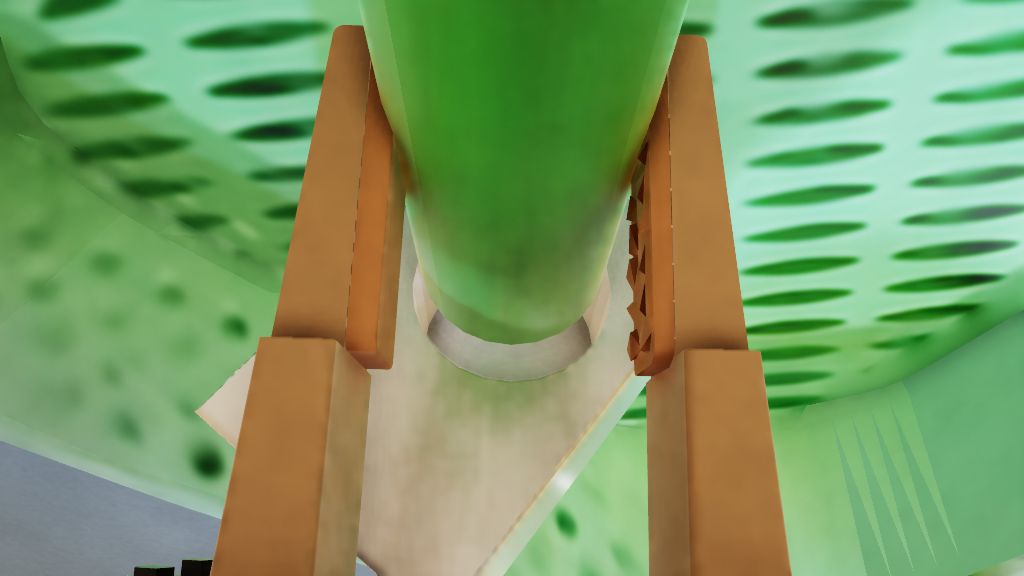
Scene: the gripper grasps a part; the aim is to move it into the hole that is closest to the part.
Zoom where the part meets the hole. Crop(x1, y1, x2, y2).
crop(200, 0, 750, 550)
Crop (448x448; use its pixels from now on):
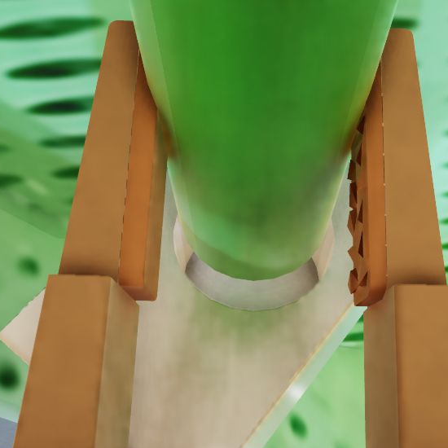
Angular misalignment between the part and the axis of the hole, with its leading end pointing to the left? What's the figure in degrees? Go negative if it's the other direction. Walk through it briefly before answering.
Leading end at (254, 209)
50 mm back along its center line: (260, 46)
If it were straight, that would be at (264, 24)
The difference has a component of 2.7 px to the left
At about 7.67 px/mm, that's 2.7 / 7.67 = 0.4 mm
Its rear end leans asin(0.4 / 50) = 0° that way
So: 0
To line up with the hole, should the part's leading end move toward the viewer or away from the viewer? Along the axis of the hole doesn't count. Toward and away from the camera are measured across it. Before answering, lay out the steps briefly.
Leading end at (254, 209), hole at (254, 234)
Gap along the axis ≈ 3.8 mm
Pushed straight in, it lands at (254, 218)
Its miss has a component of 15.8 px away from the viewer
Scale that way ≈ 4.29 px/mm
Offset = 15.8 / 4.29 = 3.7 mm
So: toward
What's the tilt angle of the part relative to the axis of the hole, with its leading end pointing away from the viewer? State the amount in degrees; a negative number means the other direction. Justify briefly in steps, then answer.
Leading end at (254, 209)
50 mm back along its center line: (260, 46)
If it were straight, that would be at (264, 24)
The difference has a component of 21.0 px toward the viewer
At about 5.74 px/mm, that's 21.0 / 5.74 = 3.7 mm
Its rear end leans asin(3.7 / 50) = 4° that way, so its leading end points away from the viewer
So: +4
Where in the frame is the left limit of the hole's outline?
(173, 229)
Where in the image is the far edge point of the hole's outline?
(257, 166)
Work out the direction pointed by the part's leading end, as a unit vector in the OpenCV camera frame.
[-0.01, 0.39, 0.92]
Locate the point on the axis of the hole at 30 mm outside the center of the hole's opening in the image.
(258, 150)
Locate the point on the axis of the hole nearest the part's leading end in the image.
(254, 225)
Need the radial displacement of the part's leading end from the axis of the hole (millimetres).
3.7
